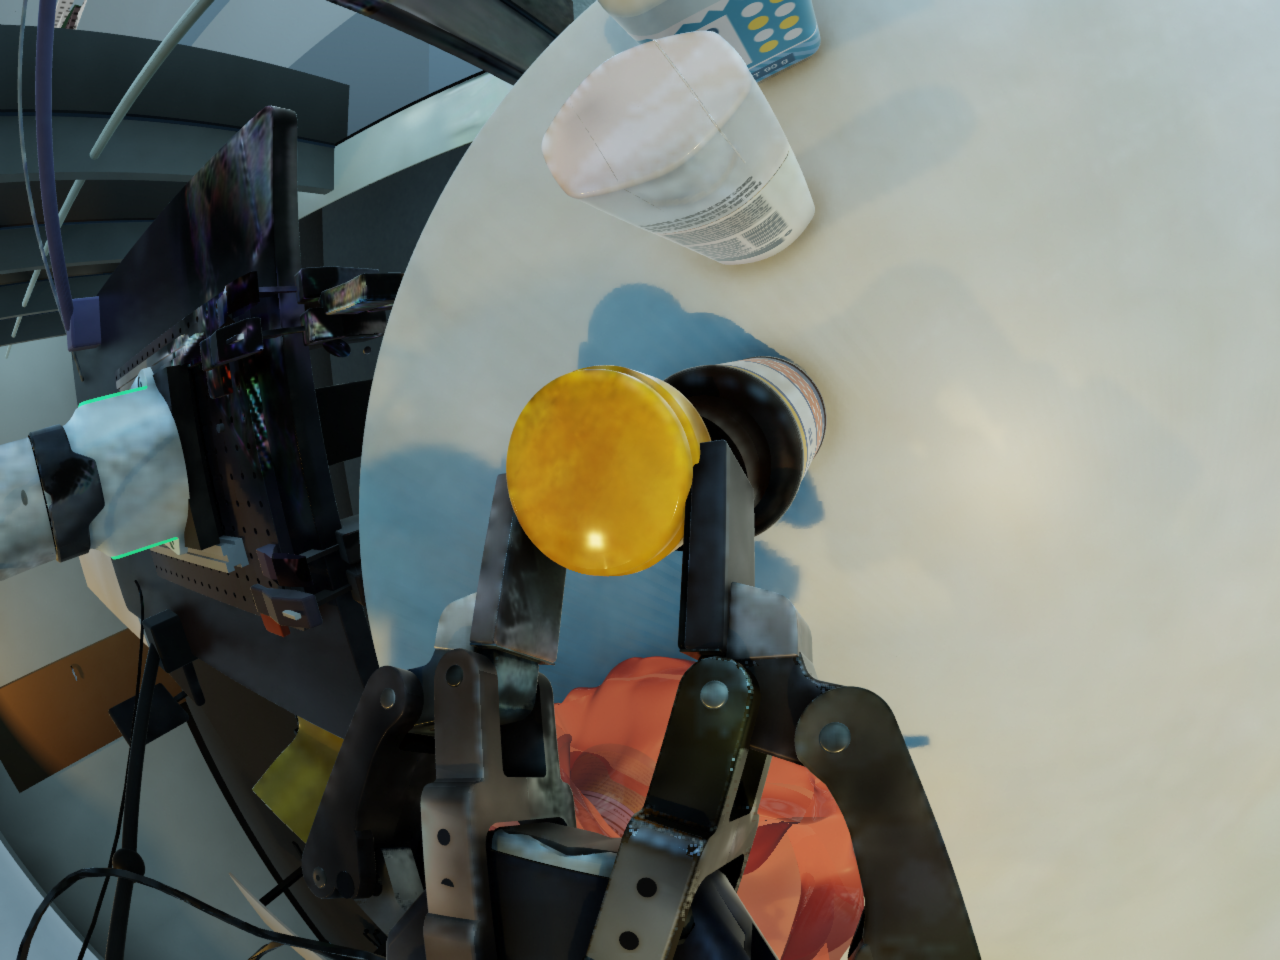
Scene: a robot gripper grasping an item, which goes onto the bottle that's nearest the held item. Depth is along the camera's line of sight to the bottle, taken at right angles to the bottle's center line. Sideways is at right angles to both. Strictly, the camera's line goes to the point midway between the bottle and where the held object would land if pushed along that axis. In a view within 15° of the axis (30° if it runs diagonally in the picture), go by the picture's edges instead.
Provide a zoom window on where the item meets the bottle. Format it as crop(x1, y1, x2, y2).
crop(500, 290, 820, 610)
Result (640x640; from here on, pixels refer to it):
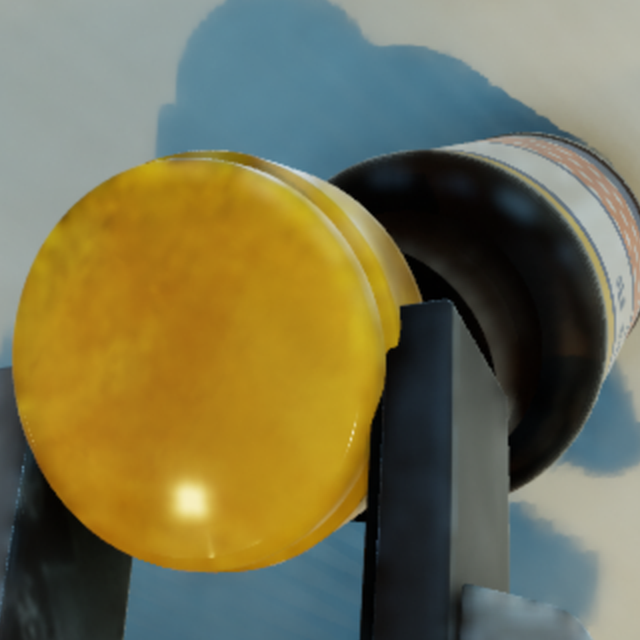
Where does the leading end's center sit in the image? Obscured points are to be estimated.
(246, 357)
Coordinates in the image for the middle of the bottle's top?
(353, 385)
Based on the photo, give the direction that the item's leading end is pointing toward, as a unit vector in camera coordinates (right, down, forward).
[0.42, -0.08, 0.90]
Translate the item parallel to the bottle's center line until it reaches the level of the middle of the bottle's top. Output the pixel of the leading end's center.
(276, 341)
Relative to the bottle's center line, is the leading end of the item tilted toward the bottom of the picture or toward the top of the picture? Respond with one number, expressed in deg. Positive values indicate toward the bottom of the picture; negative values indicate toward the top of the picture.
8.1
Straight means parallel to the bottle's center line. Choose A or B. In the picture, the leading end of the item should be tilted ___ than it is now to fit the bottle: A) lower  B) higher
B
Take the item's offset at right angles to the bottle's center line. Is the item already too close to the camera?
No
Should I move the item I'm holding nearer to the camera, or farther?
I should move it nearer.
